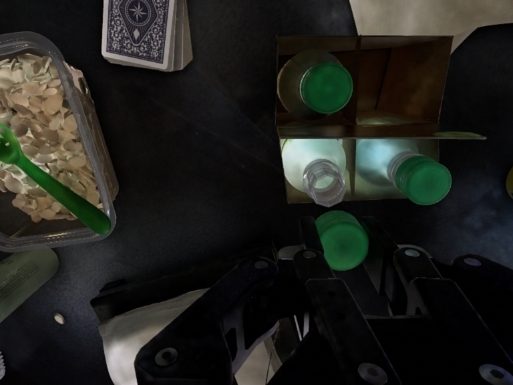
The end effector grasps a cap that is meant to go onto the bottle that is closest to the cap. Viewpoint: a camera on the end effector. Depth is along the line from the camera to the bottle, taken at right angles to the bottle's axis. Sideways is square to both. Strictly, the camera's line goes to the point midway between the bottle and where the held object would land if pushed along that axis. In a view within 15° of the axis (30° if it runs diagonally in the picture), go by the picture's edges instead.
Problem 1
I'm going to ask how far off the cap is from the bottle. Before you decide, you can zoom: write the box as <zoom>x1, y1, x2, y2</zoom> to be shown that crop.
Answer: <zoom>250, 140, 370, 260</zoom>
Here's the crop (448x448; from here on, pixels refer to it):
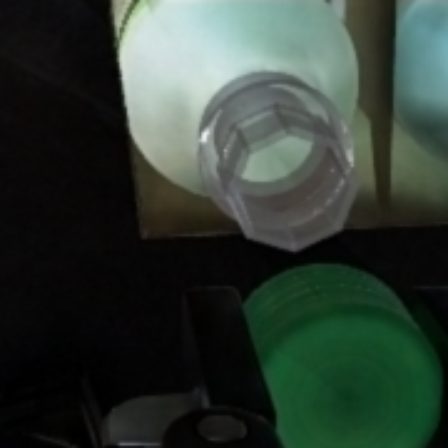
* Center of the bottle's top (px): (293, 190)
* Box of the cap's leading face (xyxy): [226, 260, 408, 430]
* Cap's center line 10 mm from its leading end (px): (332, 375)
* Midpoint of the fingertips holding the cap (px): (318, 349)
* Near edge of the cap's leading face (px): (280, 269)
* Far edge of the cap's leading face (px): (353, 422)
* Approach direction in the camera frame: [0.04, -0.32, 0.95]
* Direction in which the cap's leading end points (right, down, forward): [0.03, -0.25, 0.97]
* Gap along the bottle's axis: 23.8 mm
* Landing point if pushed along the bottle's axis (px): (289, 280)

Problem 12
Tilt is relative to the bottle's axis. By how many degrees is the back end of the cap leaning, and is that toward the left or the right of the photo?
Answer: 2°, toward the right.

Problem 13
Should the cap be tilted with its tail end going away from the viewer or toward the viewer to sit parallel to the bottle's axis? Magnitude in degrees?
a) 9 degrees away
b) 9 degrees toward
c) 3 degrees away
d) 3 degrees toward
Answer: c

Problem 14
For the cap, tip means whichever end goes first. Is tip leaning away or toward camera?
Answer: away

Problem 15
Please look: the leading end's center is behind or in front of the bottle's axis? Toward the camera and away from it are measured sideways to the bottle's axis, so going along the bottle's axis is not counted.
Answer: Behind

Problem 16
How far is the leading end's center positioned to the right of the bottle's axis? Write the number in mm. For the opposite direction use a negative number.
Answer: -6.4

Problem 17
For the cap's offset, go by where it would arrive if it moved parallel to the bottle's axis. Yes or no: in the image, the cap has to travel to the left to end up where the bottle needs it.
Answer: No
